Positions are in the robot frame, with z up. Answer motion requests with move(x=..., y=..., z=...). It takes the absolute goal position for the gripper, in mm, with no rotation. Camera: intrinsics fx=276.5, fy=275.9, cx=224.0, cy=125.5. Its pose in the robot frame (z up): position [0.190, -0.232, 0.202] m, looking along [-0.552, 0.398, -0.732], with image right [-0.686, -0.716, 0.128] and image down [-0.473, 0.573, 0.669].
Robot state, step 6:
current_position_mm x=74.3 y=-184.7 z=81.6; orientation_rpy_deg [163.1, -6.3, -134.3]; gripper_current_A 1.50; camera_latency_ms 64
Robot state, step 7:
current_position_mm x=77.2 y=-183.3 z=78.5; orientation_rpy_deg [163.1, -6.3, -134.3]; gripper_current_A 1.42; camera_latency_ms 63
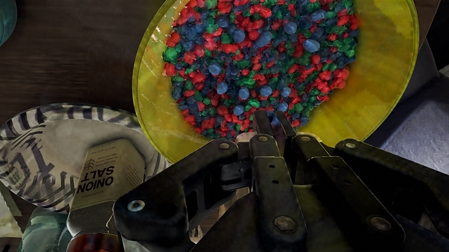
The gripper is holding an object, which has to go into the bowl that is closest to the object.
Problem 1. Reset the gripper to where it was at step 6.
move(x=74.3, y=-184.7, z=81.6)

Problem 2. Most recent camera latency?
63 ms

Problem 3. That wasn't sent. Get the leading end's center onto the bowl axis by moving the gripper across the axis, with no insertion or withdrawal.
move(x=73.7, y=-189.8, z=78.5)
